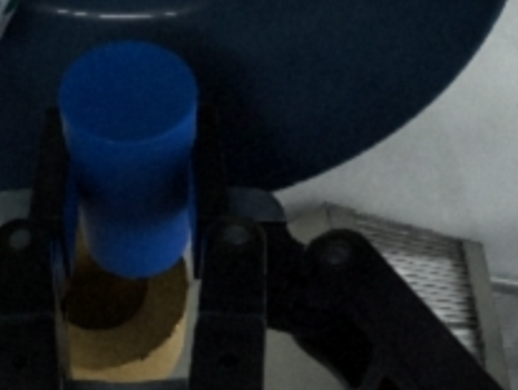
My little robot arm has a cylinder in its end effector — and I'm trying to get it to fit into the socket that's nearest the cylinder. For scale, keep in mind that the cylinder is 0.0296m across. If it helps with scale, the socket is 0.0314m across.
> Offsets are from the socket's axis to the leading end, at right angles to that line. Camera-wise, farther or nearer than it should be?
Farther
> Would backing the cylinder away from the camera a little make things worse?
Yes
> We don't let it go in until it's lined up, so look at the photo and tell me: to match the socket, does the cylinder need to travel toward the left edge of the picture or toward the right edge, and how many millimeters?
Toward the left edge, 13.4 mm
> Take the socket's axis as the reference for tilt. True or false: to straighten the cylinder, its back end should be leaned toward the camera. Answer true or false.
true
